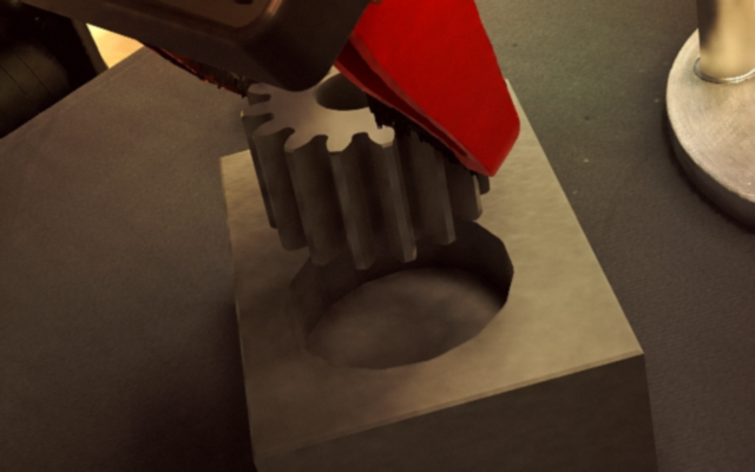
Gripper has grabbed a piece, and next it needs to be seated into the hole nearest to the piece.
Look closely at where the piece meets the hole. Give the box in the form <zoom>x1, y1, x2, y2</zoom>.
<zoom>160, 32, 600, 472</zoom>
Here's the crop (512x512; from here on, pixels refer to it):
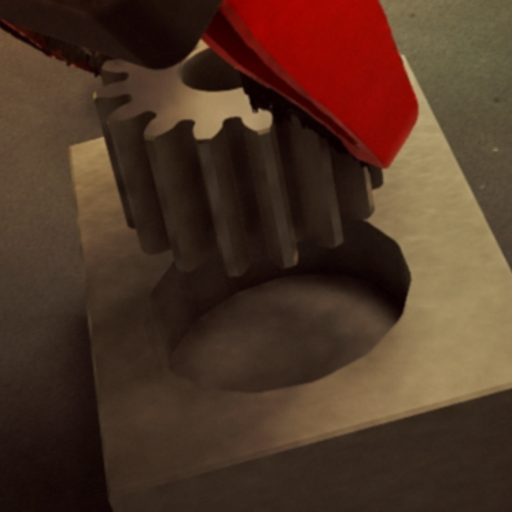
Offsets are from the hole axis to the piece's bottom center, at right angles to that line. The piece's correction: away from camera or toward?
Toward the camera.
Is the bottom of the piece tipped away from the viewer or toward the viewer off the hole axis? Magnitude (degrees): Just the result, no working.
1° toward
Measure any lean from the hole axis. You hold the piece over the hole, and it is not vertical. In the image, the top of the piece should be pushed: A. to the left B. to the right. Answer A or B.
A
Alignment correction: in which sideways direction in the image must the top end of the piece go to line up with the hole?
Left
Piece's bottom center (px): [254, 196]
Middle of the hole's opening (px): [275, 295]
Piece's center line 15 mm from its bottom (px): [238, 119]
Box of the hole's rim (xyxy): [145, 210, 410, 391]
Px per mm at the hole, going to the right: 5.9
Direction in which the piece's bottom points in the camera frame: [0.16, 0.79, 0.59]
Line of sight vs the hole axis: 51°
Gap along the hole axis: 19 mm
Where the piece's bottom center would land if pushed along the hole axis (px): [277, 283]
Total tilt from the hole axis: 3°
